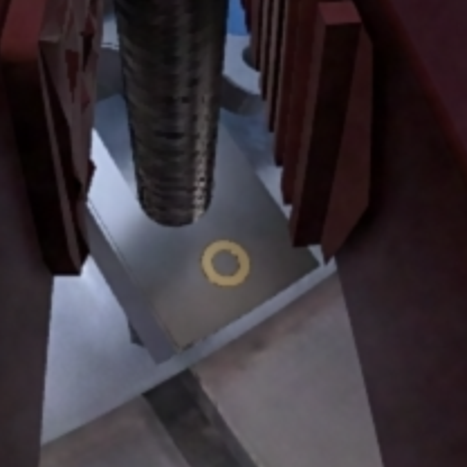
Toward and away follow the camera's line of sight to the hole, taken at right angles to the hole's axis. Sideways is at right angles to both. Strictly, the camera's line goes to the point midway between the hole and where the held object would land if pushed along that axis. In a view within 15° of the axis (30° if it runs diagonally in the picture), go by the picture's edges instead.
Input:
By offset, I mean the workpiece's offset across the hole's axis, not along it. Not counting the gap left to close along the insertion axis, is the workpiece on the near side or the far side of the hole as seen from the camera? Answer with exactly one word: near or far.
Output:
near
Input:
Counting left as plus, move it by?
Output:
14 mm
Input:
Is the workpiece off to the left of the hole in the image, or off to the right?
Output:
It's off to the right.
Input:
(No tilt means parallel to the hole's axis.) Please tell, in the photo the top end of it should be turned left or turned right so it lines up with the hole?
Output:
right
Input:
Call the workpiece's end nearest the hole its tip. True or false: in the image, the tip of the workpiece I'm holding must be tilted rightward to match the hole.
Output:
False
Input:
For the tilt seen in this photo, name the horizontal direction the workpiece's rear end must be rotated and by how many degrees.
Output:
Right, 13°
